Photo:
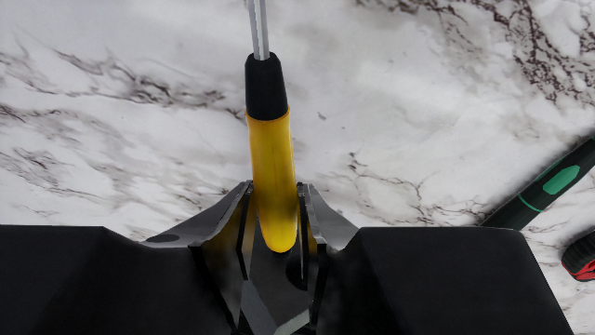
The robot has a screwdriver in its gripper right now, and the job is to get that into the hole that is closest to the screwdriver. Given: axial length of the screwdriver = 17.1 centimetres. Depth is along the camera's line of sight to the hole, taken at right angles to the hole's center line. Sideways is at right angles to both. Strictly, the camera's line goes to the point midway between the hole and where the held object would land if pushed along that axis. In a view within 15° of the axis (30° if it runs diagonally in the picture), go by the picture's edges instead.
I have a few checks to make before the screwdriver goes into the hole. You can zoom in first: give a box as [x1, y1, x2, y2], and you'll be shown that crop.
[190, 160, 350, 320]
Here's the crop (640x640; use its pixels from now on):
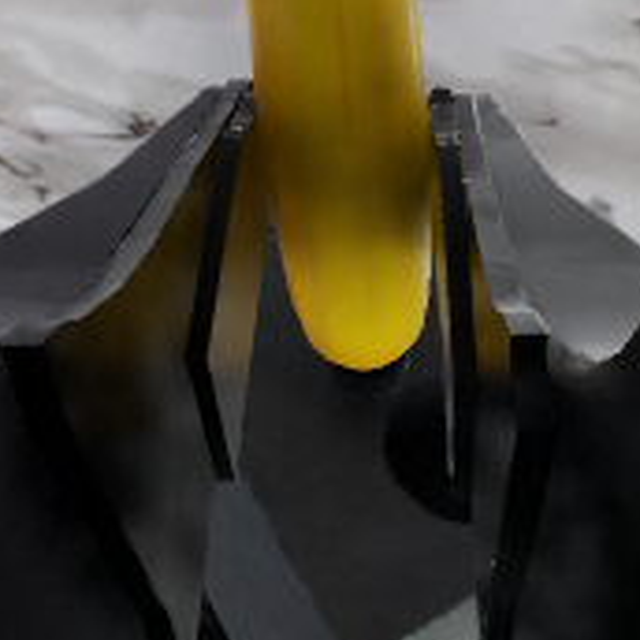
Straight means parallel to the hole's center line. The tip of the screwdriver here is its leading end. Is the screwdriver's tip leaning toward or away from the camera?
It's leaning away from the camera.
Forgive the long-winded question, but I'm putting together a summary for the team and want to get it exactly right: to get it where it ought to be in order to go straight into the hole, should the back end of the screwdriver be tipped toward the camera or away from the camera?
Away
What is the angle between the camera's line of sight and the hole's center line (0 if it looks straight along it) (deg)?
33
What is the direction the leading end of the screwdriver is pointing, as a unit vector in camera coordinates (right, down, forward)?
[0.02, 0.71, 0.70]
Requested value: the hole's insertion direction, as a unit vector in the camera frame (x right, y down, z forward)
[-0.27, 0.72, 0.65]
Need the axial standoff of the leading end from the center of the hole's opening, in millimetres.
3.2
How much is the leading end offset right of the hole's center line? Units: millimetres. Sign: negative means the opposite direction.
-16.8
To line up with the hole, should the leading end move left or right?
right
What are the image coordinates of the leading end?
[370, 372]
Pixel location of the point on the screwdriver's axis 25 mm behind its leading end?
[360, 280]
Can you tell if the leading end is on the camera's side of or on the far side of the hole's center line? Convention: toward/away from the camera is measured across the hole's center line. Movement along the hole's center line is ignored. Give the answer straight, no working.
far side
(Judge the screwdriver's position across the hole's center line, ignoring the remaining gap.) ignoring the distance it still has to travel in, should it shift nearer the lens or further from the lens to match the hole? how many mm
nearer the lens, 1.6 mm
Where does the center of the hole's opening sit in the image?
[459, 446]
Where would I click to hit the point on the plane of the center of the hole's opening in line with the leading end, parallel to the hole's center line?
[365, 383]
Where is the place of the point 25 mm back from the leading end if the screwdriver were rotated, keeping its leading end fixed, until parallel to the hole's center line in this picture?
[412, 276]
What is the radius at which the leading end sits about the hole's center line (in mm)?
16.9
